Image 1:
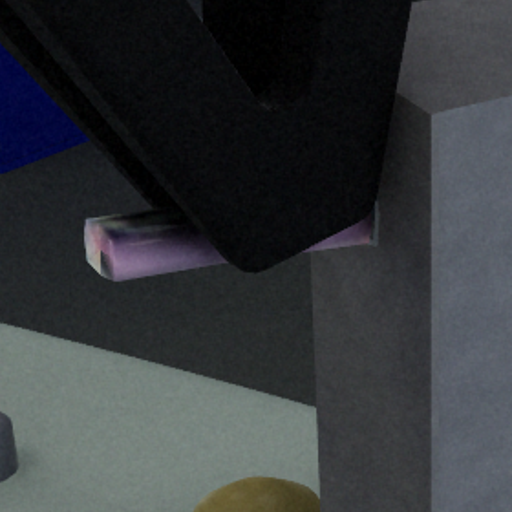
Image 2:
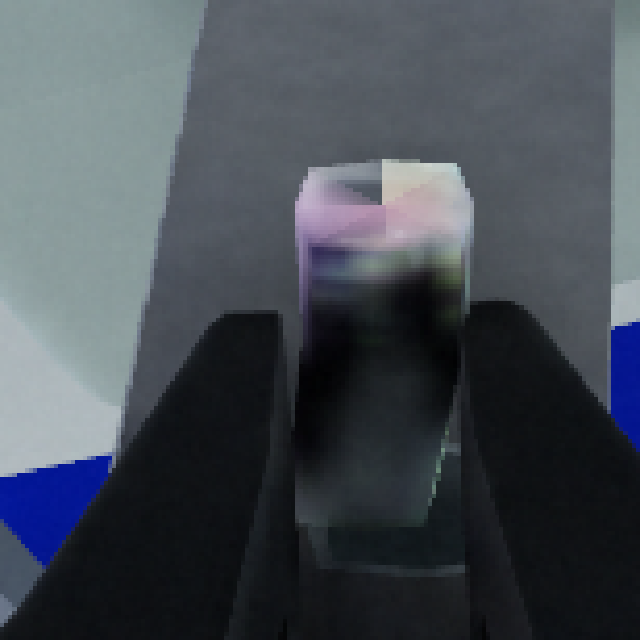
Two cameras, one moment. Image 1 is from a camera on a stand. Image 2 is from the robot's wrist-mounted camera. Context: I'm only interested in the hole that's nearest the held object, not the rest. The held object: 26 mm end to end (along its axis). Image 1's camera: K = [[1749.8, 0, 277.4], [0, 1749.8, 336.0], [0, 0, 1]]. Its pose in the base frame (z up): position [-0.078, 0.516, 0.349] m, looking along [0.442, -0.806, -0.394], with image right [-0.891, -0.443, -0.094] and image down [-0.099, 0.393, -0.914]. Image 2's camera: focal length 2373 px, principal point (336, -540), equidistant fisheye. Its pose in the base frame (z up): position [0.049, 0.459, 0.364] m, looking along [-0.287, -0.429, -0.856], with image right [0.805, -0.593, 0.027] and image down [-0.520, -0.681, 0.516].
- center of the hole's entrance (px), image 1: (349, 197)
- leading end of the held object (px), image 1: (356, 213)
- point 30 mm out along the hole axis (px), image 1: (55, 269)
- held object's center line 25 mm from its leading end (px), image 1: (109, 248)
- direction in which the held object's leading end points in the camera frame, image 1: [0.90, -0.16, 0.40]
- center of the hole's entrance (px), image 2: (423, 508)
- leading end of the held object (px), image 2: (361, 491)
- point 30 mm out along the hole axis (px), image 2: (471, 116)
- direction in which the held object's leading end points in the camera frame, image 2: [-0.03, 0.80, 0.60]
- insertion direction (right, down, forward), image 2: [-0.04, 0.86, 0.51]
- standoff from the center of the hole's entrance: 0.9 mm
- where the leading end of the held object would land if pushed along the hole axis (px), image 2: (360, 501)
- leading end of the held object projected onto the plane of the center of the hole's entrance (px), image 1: (365, 211)
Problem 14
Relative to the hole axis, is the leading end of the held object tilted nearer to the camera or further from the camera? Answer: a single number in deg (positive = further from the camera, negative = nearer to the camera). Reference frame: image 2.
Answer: +6
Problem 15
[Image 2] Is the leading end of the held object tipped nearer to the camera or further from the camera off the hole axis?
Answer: further
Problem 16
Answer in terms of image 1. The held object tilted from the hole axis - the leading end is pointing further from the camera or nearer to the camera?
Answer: further
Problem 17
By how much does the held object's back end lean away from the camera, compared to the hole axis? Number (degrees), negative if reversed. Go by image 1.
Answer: -3
